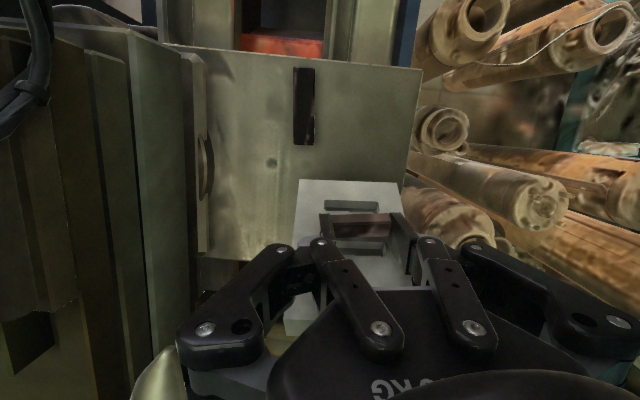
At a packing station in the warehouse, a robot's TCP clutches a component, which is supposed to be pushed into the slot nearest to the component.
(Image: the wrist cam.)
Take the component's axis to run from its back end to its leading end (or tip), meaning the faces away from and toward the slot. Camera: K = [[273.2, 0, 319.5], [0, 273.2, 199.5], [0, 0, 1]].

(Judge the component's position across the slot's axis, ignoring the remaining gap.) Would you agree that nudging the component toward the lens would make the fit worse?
No
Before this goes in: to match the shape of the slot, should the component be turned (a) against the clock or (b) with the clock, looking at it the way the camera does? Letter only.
b
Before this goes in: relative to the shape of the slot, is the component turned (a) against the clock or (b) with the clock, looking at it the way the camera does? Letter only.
a
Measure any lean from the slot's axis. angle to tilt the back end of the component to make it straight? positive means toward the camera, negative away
+3°
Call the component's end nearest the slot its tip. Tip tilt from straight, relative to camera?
3° toward the camera.
